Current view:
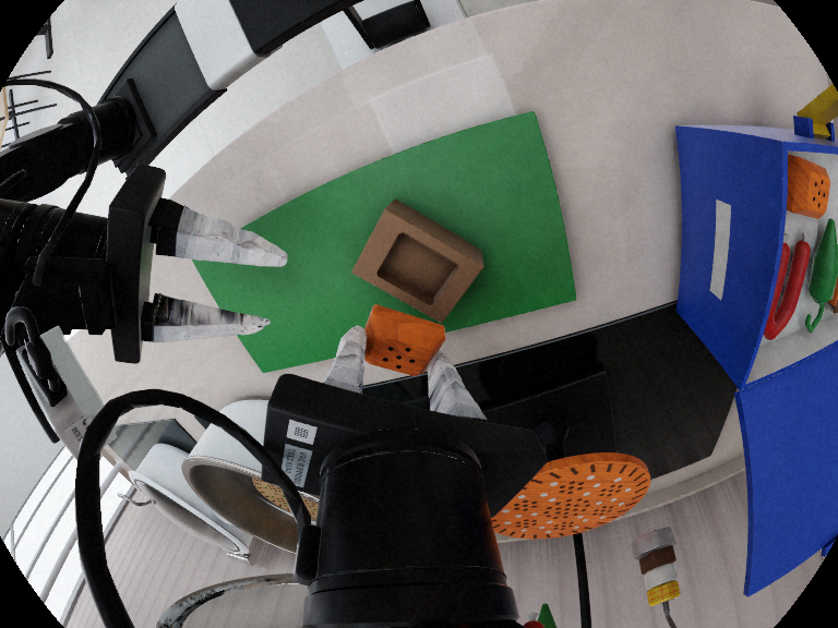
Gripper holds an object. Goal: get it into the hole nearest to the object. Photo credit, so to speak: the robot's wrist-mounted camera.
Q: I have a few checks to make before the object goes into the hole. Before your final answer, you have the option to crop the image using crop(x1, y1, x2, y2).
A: crop(320, 240, 520, 440)
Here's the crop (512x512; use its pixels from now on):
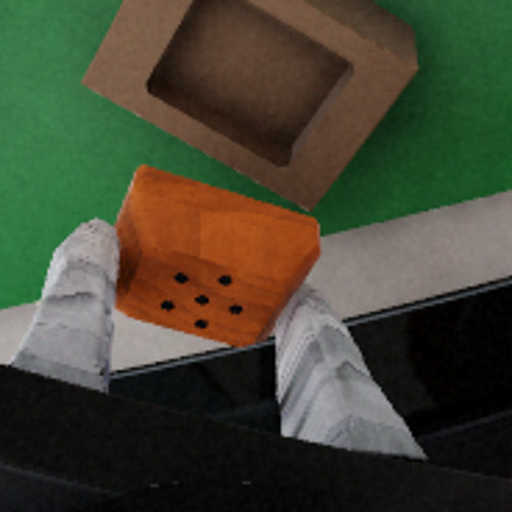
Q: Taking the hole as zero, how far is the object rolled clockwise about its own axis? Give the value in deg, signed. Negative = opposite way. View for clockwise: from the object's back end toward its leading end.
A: -7
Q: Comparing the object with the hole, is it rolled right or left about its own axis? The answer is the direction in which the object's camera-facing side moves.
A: Left
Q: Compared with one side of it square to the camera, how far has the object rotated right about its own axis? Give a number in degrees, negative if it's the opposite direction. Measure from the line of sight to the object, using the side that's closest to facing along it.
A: 17
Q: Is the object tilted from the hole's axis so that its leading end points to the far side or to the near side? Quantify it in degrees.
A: Near side, 5°
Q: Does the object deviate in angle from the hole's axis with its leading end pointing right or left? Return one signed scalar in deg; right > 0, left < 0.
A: -9
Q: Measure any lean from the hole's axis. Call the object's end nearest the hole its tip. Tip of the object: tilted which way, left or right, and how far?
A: 9° to the left
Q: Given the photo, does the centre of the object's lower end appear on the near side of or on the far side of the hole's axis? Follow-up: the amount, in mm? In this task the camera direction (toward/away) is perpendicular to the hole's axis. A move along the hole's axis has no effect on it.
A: Far side, 26.4 mm
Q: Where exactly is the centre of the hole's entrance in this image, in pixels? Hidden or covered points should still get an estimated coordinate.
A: (247, 78)
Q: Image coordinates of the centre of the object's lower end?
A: (206, 241)
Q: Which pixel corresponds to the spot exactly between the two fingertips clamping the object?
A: (197, 275)
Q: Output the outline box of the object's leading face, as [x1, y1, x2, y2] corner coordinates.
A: [100, 159, 319, 311]
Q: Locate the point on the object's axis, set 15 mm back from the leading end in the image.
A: (203, 287)
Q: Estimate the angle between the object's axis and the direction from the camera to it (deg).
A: 43°
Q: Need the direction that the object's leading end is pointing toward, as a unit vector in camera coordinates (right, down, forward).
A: [0.00, -0.63, 0.78]
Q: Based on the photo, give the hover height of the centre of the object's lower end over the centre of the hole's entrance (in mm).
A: 37.5 mm
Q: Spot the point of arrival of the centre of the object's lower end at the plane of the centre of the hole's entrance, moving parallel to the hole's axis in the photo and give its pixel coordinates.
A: (229, 163)
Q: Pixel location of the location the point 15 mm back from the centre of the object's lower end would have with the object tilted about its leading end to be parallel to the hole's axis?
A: (194, 280)
